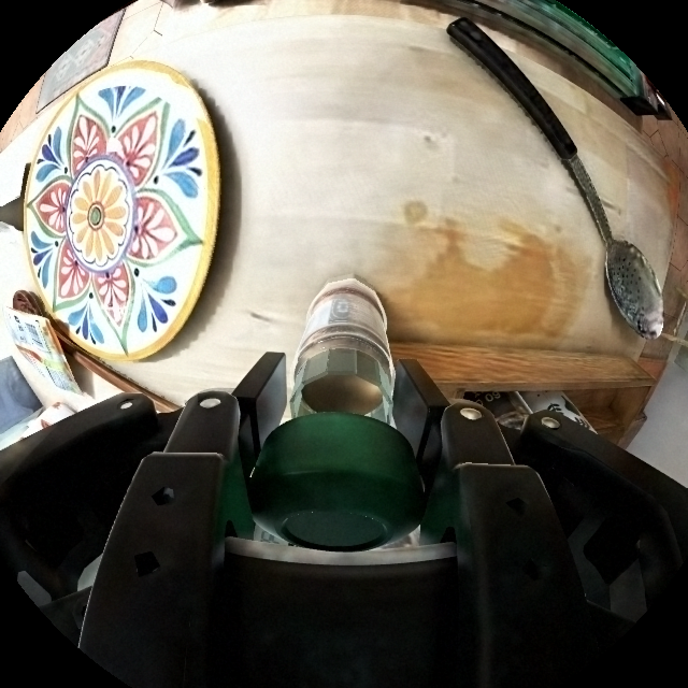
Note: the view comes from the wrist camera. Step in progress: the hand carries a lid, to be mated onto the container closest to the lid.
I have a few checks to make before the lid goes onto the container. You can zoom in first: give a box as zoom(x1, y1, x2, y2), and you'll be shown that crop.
zoom(210, 290, 480, 560)
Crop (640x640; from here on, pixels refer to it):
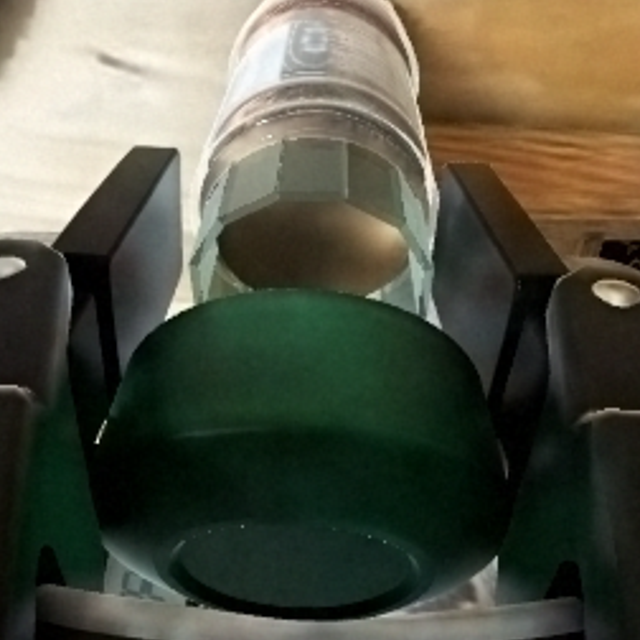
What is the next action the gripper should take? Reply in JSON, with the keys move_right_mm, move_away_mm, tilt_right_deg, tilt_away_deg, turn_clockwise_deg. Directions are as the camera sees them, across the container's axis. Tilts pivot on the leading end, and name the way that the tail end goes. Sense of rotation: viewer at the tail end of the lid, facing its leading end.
{"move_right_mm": 0.3, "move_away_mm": 2.6, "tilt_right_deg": 0, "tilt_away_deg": 0, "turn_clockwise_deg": 0}
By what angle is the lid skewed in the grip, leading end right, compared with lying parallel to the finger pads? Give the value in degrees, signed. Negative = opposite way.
1
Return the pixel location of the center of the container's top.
(310, 292)
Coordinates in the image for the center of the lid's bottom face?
(302, 419)
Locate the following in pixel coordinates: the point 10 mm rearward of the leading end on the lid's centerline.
(298, 496)
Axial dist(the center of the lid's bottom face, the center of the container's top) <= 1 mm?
No
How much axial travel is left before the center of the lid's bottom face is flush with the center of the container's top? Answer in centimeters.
2.4 cm
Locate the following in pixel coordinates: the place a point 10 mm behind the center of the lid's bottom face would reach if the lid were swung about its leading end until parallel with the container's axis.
(298, 496)
